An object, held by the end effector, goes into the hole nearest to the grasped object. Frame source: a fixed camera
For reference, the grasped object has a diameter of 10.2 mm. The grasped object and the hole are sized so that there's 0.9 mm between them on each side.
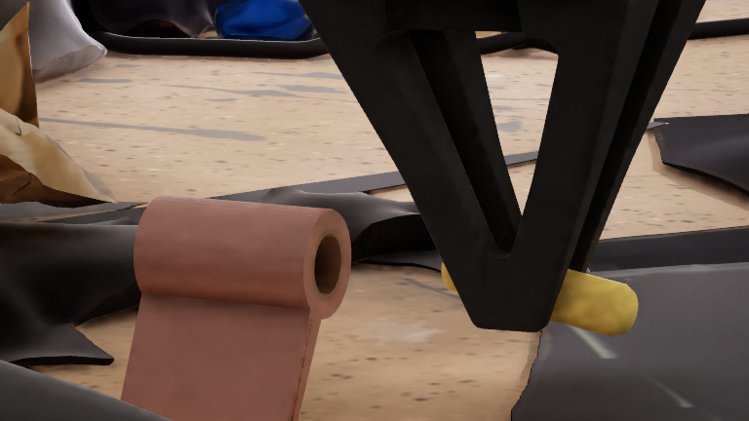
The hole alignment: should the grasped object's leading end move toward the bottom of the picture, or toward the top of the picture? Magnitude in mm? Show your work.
Leading end at [446, 264], hole at [327, 264]
Gap along the axis ≈ 24.6 mm
Pushed straight in, it lands at [332, 253]
Its miss has a component of 11.1 px toward the top of the picture
Scale that way ≈ 5.04 px/mm
Offset = 11.1 / 5.04 = 2.2 mm
=> down, 2.2 mm

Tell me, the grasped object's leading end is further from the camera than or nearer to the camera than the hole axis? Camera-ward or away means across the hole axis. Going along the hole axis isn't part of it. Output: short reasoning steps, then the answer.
Leading end at [446, 264], hole at [327, 264]
Gap along the axis ≈ 24.6 mm
Pushed straight in, it lands at [332, 253]
Its miss has a component of 3.9 px further from the camera
Scale that way ≈ 2.17 px/mm
Offset = 3.9 / 2.17 = 1.8 mm
=> further

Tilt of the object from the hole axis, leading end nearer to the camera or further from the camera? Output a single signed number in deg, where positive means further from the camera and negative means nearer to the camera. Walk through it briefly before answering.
If it were straight, the object would be seen about 67° from end-on
It's seen about 70° from end-on
Its tail end leans 70 - 67 = 3° further from the camera, so its leading end points nearer to the camera
=> -3

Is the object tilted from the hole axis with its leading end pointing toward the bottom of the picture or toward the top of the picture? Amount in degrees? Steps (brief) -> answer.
Leading end at [446, 264]
30 mm back along its center line: [588, 302]
If it were straight, that would be at [590, 277]
The difference has a component of 24.9 px toward the bottom of the picture
At about 5.24 px/mm, that's 24.9 / 5.24 = 4.8 mm
Its tail end leans asin(4.8 / 30) = 9° that way, so its leading end points toward the top of the picture
=> up, 9 degrees
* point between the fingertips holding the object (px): [520, 322]
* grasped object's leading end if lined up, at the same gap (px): [441, 275]
